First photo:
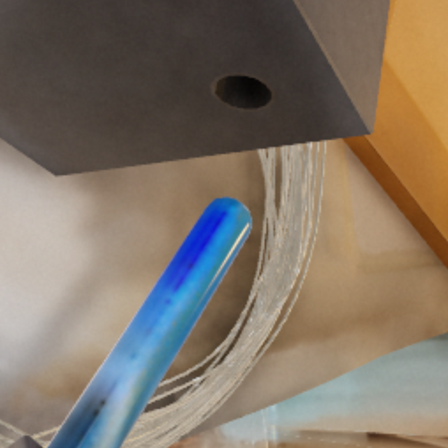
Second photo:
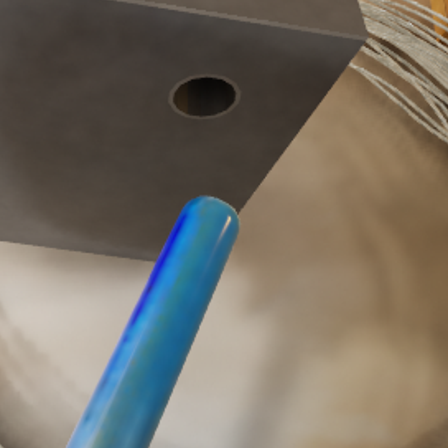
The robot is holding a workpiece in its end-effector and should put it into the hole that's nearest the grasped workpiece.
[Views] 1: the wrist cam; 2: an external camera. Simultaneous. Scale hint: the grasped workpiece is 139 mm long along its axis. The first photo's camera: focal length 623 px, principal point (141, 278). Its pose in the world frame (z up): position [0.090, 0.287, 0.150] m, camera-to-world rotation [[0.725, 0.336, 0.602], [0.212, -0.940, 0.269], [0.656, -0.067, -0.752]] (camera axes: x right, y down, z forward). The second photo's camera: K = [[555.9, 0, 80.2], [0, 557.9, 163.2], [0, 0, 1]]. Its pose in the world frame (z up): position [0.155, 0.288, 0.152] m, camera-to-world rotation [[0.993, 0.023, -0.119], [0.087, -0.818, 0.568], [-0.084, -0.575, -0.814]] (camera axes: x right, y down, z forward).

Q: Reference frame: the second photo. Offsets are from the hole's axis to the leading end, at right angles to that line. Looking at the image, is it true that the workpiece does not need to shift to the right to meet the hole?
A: Yes
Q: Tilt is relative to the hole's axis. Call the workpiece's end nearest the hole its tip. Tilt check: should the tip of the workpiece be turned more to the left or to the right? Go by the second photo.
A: left
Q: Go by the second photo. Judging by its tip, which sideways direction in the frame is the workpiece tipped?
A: Right
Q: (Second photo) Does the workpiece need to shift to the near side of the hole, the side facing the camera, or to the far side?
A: far
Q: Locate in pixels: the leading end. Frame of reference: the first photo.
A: (234, 209)
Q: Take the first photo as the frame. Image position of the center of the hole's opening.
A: (242, 92)
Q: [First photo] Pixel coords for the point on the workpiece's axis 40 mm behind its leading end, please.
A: (120, 389)
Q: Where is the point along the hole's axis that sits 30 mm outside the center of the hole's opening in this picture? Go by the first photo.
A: (215, 235)
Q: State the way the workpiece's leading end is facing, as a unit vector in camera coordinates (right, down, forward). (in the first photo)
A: [0.50, -0.73, 0.47]
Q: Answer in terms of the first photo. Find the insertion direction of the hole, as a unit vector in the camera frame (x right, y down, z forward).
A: [0.21, -0.94, 0.27]
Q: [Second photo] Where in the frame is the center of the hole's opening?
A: (204, 97)
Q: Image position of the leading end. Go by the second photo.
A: (217, 206)
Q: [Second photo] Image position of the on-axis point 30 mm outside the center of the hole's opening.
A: (211, 244)
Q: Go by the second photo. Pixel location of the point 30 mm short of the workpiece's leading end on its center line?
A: (132, 390)
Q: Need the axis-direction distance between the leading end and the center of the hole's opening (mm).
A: 25 mm
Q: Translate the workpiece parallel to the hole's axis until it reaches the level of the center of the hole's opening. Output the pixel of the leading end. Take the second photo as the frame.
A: (209, 86)
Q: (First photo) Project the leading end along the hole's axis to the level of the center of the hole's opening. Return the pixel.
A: (257, 90)
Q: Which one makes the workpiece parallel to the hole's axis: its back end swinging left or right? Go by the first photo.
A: Right
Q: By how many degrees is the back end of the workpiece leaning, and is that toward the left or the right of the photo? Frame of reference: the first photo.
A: 18°, toward the left.
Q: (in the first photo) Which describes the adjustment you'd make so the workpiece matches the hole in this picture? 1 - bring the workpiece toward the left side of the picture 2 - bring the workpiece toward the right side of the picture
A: 1
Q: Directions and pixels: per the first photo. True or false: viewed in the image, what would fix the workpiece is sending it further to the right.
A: False
